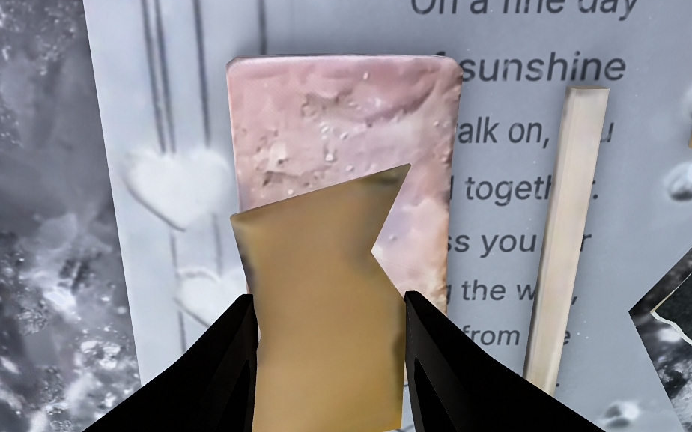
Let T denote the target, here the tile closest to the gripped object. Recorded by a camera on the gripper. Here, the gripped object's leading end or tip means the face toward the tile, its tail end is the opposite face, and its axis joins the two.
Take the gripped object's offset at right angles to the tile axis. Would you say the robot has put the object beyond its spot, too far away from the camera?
No

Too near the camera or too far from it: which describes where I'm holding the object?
Too near the camera.

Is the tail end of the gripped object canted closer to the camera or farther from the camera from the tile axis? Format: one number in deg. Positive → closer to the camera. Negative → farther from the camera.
9

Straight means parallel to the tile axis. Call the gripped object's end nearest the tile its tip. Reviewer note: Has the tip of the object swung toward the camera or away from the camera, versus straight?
The tip has swung 9° away from the camera.
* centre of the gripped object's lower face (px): (315, 312)
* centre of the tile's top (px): (348, 240)
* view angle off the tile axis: 26 degrees
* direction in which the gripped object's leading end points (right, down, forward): [0.02, -0.19, 0.98]

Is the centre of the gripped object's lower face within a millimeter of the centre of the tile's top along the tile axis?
no
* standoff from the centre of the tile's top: 3.93 cm
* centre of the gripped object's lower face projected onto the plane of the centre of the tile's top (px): (315, 240)
